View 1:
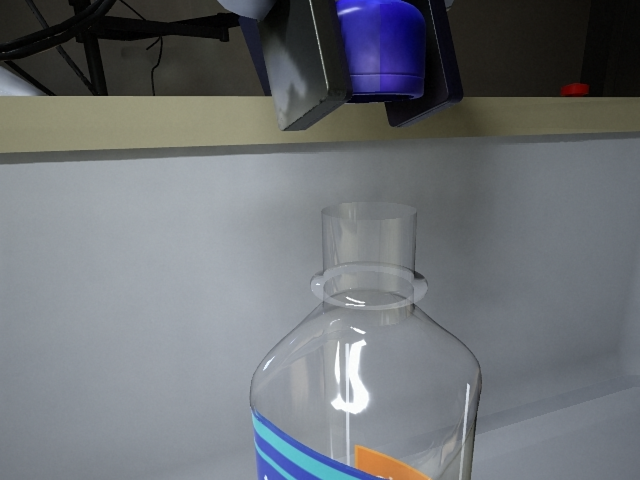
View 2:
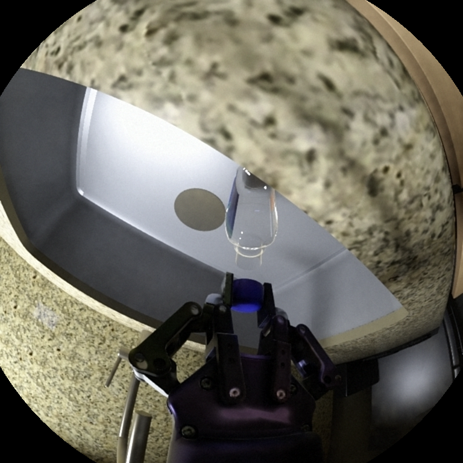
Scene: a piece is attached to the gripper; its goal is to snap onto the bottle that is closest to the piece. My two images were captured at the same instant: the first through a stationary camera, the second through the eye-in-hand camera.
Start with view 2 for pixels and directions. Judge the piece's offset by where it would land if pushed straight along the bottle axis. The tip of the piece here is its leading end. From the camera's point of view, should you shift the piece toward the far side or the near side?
The far side
